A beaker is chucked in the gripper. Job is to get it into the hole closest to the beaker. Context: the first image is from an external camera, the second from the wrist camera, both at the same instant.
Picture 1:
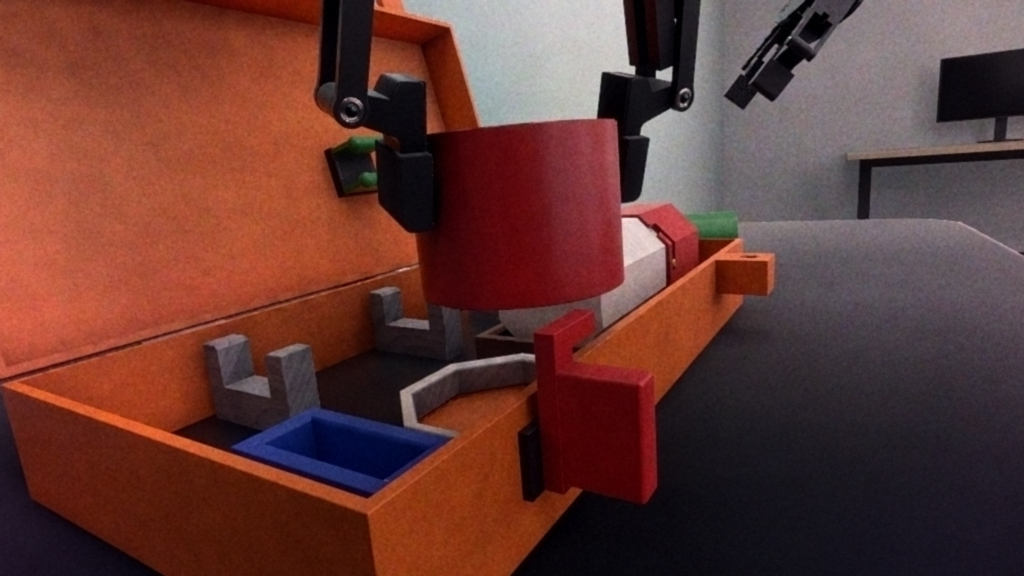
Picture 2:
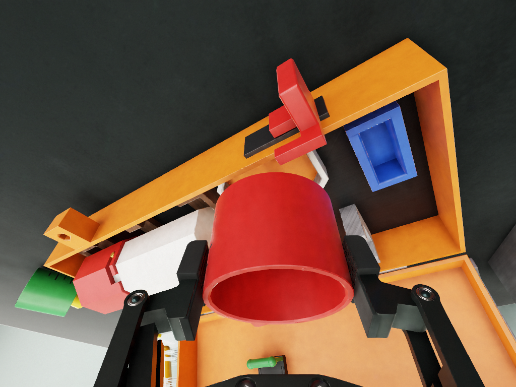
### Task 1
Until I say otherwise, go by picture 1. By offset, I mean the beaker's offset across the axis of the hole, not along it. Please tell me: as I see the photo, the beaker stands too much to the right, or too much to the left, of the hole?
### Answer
Too much to the right
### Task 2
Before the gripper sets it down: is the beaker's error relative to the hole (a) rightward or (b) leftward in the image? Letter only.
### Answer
a
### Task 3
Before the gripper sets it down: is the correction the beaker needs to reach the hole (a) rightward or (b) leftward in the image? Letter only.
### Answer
b
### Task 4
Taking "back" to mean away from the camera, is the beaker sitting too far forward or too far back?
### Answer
too far forward
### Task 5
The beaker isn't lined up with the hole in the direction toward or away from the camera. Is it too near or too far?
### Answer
Too near
